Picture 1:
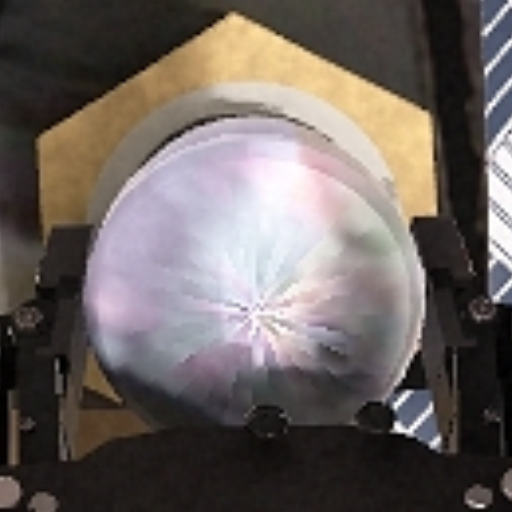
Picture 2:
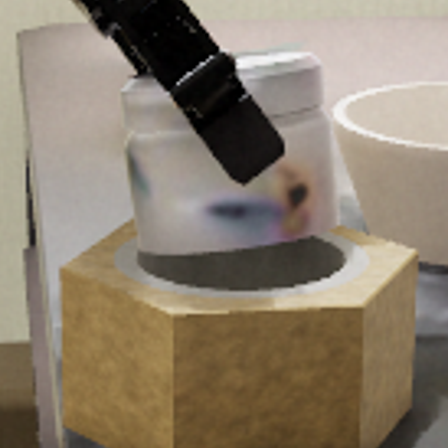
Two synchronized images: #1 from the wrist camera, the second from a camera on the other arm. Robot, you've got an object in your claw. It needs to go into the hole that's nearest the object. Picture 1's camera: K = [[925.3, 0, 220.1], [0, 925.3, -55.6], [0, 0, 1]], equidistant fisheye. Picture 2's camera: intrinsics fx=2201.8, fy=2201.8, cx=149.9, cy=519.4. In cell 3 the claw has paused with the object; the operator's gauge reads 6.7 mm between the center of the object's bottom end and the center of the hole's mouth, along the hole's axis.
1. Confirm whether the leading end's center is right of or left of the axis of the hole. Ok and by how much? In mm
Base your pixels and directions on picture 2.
0.4 mm left
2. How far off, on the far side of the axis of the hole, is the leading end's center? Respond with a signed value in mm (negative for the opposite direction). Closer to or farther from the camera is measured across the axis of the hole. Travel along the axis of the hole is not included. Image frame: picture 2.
0.6
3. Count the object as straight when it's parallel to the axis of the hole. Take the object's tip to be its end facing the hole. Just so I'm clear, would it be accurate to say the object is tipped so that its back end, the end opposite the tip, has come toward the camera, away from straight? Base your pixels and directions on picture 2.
No
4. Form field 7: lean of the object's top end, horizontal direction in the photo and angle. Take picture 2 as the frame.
Left, 8°
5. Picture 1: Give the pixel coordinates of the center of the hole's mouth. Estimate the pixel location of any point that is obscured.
[249, 243]
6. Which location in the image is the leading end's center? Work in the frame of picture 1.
[251, 248]
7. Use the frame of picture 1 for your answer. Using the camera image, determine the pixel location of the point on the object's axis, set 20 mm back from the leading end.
[252, 270]
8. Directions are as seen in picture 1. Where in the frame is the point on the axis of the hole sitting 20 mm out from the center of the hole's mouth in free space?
[267, 253]
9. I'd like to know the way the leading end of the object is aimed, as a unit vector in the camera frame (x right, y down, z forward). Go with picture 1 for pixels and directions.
[0.02, 0.10, 0.99]
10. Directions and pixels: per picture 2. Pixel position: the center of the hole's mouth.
[240, 257]
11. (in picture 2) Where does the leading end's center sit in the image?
[239, 235]
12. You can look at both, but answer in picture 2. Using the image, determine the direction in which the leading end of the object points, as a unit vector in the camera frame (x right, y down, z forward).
[0.13, 0.96, 0.25]
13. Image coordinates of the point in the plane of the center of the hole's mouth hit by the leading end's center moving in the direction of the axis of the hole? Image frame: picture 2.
[239, 257]
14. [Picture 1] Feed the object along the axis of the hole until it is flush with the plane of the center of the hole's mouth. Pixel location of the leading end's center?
[246, 245]
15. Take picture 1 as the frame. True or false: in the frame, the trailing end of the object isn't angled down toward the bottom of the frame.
False
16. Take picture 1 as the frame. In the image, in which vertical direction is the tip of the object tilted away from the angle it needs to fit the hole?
Up
